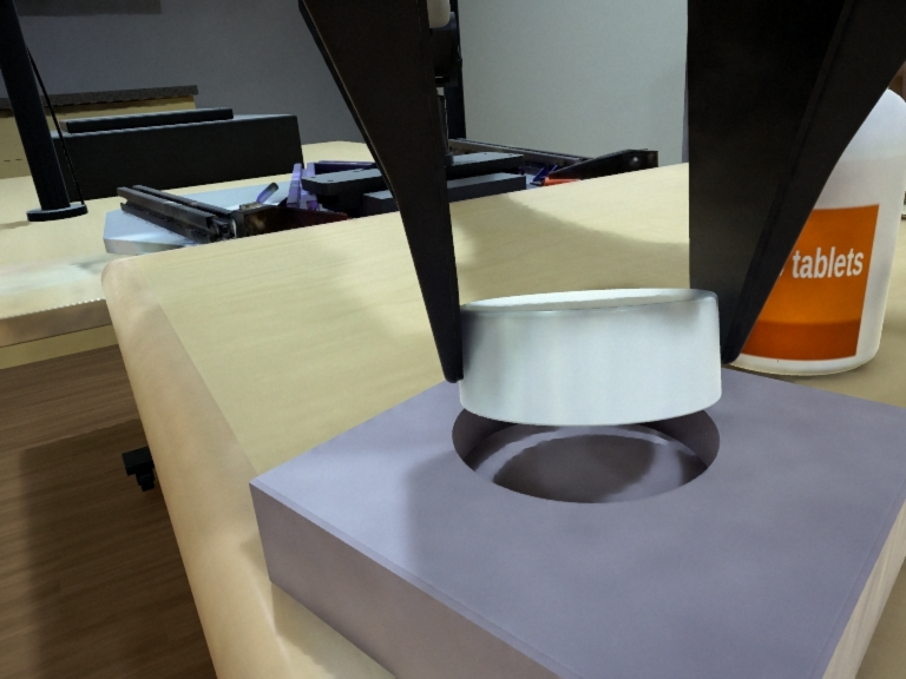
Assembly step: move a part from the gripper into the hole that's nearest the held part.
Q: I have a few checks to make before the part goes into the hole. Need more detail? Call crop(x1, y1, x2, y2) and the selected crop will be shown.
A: crop(300, 90, 820, 610)
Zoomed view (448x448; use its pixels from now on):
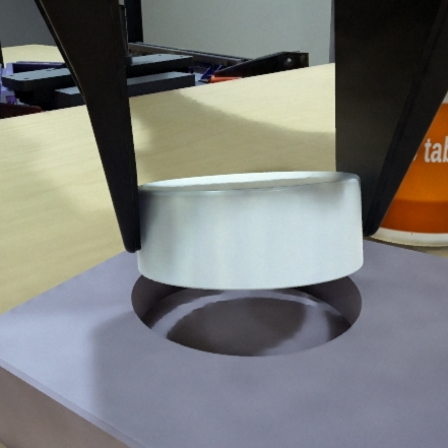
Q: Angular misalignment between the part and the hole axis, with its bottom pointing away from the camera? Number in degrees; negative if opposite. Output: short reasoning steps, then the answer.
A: Bottom at (246, 262)
10 mm back along its center line: (244, 214)
If it were straight, that would be at (246, 217)
The difference has a component of 4.4 px away from the camera
At about 1.83 px/mm, that's 4.4 / 1.83 = 2.4 mm
Its back end leans asin(2.4 / 10) = 14° that way, so its bottom points toward the camera
So: -14
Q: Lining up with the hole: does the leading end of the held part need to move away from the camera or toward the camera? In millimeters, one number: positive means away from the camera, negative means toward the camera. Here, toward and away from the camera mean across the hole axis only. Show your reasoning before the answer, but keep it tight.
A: Bottom at (246, 262), hole at (242, 290)
Gap along the axis ≈ 6.5 mm
Pushed straight in, it lands at (246, 290)
Its miss has a component of 0.4 px toward the camera
Scale that way ≈ 2.33 px/mm
Offset = 0.4 / 2.33 = 0.2 mm
So: 0.2
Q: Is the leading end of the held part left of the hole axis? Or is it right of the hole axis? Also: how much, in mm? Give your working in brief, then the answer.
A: Bottom at (246, 262), hole at (242, 290)
Gap along the axis ≈ 6.5 mm
Pushed straight in, it lands at (246, 290)
Its miss has a component of 4.2 px right
Scale that way ≈ 4.88 px/mm
Offset = 4.2 / 4.88 = 0.9 mm
So: Right, 0.9 mm
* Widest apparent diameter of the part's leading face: 225 px
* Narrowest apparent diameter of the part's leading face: 47 px
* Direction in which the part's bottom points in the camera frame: [0.07, 0.99, 0.12]
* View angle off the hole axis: 61°
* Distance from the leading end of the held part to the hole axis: 0.9 mm
